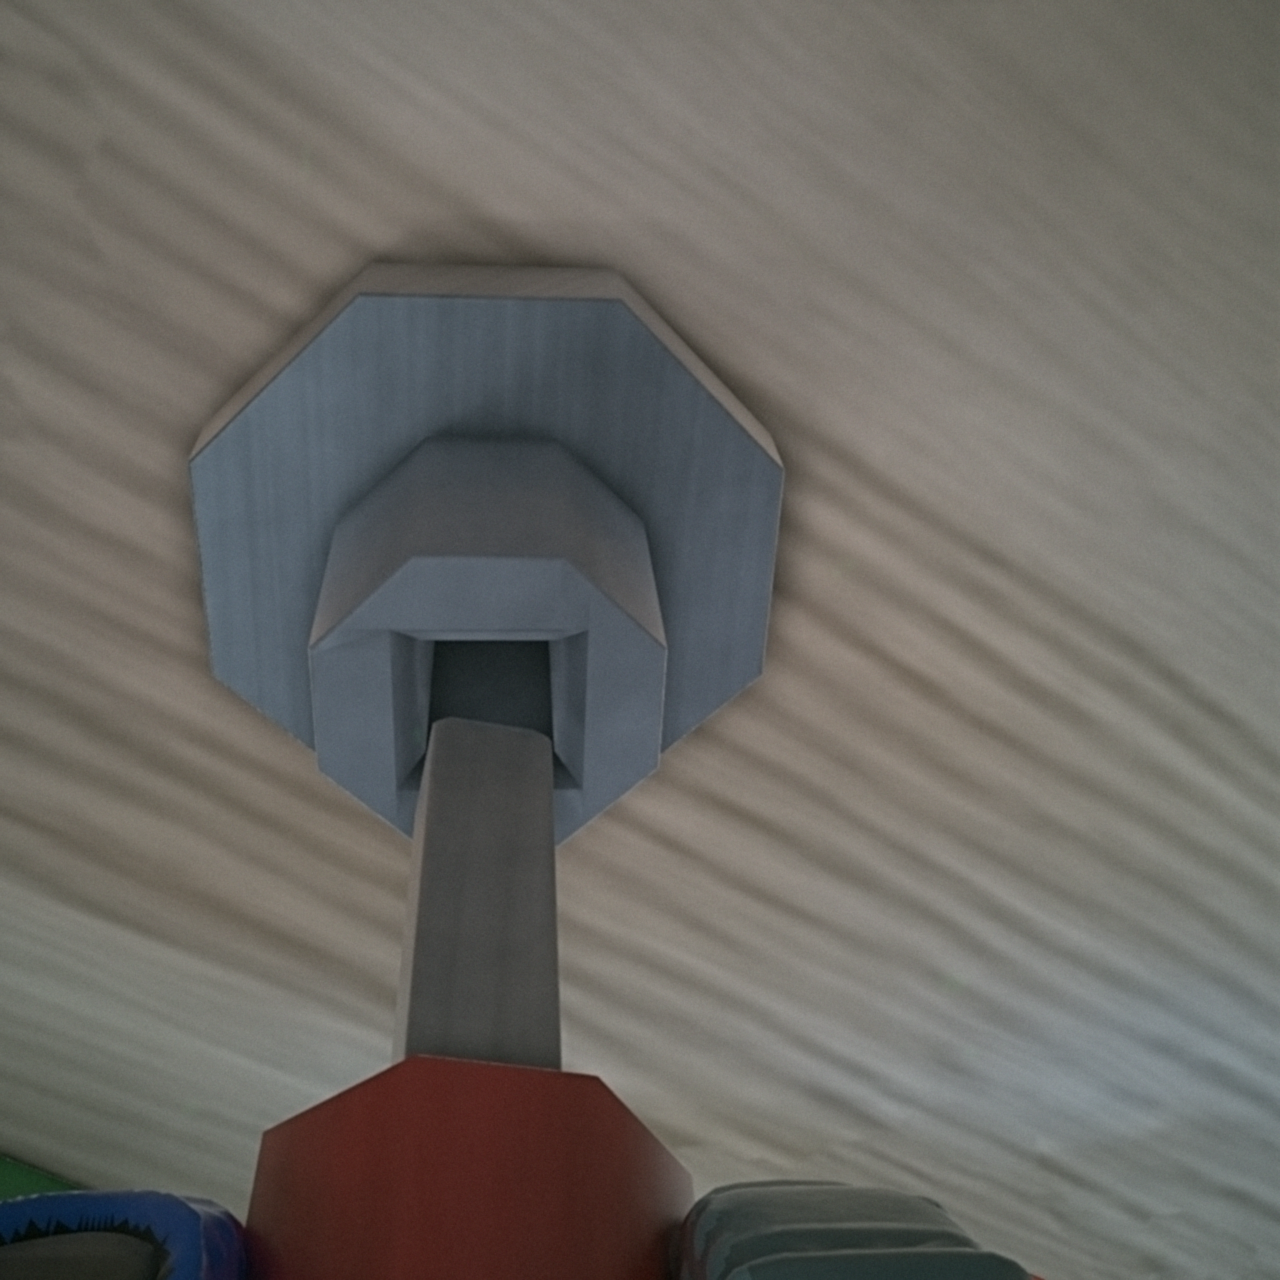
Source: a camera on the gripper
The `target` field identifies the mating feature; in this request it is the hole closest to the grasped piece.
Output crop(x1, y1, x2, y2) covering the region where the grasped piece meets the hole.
crop(310, 540, 970, 1200)
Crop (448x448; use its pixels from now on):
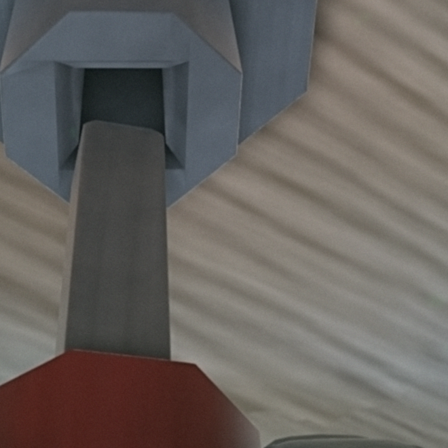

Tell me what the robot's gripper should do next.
Roll the grasped piece 11° anticlockwise, as seen from its tail end. Then push it straight in.

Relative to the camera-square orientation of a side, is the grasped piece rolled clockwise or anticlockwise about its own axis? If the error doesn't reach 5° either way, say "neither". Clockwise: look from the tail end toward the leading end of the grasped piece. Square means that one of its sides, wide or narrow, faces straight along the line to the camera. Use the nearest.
Clockwise

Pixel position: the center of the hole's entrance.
(122, 116)

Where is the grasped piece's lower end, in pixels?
(117, 148)

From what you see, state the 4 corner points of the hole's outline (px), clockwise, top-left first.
(59, 65), (183, 65), (179, 164), (63, 165)

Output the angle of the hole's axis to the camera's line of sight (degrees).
33

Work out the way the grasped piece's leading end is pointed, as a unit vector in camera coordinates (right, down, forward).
[-0.07, -0.52, 0.85]

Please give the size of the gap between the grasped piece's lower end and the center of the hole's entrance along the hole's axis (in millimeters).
5

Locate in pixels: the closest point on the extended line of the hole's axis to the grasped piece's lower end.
(121, 146)

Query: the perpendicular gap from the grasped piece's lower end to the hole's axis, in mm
0
